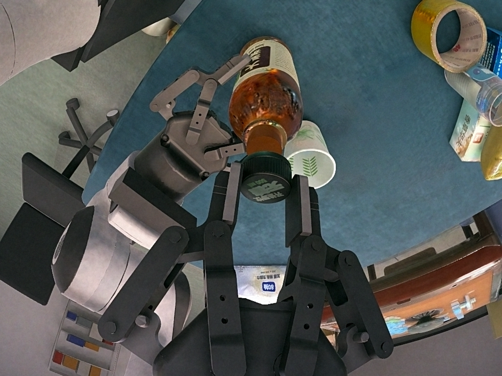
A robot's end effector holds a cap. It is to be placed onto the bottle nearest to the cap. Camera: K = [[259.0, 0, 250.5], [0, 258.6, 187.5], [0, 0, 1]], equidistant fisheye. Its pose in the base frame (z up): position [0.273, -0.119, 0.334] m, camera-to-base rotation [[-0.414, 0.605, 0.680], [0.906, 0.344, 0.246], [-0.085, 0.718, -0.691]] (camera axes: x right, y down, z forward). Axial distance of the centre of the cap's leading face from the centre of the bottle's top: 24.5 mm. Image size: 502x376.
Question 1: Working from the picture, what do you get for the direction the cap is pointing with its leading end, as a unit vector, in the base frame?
[-0.11, -0.07, -0.99]
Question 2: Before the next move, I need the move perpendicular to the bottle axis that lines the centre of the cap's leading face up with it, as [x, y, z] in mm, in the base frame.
[6.0, 0.5, 0.0]
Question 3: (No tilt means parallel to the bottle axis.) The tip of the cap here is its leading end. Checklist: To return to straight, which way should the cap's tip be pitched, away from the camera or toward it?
The tip should be pitched 8° away from the camera.
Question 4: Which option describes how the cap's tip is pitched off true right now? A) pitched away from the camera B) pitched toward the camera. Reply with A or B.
B
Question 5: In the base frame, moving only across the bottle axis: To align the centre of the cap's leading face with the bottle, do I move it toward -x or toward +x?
+x
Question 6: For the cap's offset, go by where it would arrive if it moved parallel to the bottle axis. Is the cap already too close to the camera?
Yes
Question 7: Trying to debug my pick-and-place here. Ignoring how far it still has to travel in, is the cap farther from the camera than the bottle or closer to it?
Closer
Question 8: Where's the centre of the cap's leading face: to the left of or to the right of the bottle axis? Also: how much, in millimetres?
right, 2 mm
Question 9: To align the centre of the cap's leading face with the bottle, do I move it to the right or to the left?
left
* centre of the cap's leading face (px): (265, 168)
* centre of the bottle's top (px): (264, 151)
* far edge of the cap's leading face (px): (264, 183)
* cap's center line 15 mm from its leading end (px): (265, 188)
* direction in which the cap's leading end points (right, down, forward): [0.07, -0.80, 0.59]
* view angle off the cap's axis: 49°
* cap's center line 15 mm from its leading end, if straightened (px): (264, 186)
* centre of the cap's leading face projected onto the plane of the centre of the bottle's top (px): (267, 144)
